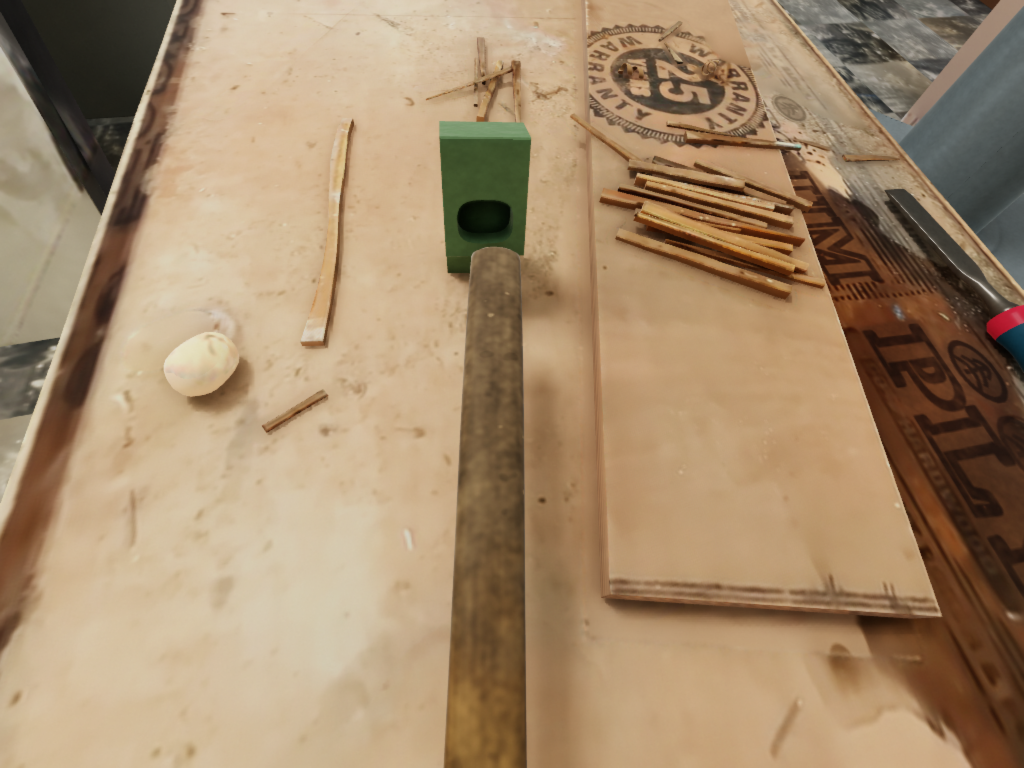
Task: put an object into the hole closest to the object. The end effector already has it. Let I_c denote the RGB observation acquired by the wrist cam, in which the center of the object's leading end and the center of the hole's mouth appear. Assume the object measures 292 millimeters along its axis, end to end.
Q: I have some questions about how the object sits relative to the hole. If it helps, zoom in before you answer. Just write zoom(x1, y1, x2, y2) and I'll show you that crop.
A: zoom(280, 120, 620, 460)
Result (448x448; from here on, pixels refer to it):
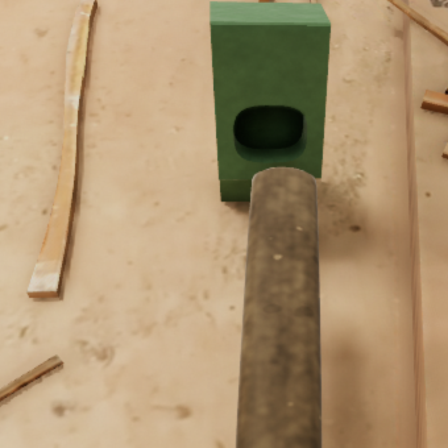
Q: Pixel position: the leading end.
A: x=284, y=181
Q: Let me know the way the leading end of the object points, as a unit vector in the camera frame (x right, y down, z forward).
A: [0.00, -0.87, 0.49]
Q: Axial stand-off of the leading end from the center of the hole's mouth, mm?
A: 34.1 mm
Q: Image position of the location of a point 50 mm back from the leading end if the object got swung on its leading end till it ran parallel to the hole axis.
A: x=298, y=254
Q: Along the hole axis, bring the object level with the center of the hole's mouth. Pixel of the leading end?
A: x=276, y=143
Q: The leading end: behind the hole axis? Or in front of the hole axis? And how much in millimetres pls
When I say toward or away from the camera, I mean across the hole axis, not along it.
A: behind, 3.9 mm
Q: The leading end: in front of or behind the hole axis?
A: behind
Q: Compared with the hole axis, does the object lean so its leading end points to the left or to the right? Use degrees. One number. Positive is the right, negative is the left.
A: 9
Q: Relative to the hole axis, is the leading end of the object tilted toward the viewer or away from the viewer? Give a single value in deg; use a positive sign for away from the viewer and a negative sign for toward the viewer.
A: -18
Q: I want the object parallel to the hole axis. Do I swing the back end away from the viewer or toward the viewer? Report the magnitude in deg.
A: toward, 18 deg
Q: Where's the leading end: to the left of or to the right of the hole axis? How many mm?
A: right, 1.9 mm
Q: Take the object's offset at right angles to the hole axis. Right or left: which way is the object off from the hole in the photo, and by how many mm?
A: Right, 1.9 mm
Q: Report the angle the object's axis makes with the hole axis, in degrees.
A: 20 deg
